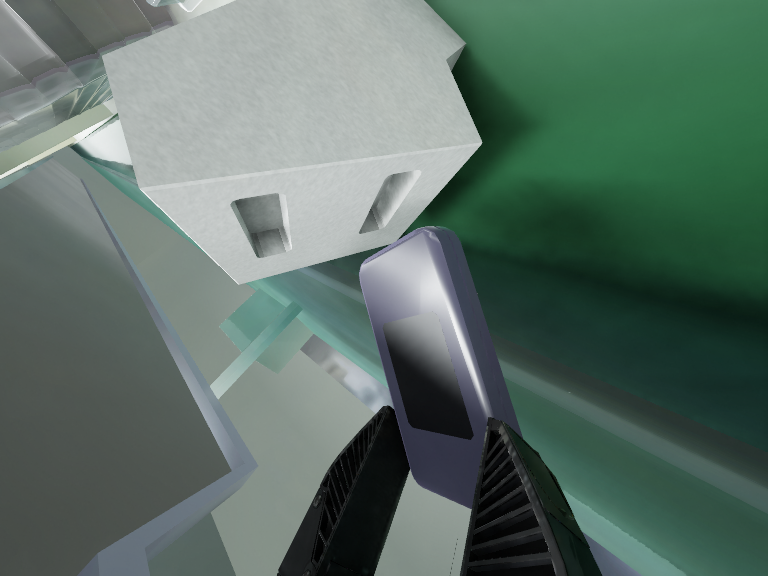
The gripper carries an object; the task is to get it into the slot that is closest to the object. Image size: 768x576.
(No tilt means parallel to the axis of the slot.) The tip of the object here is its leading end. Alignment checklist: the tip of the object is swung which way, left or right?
right

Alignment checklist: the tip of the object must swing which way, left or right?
left

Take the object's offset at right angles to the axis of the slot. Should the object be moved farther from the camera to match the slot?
Yes
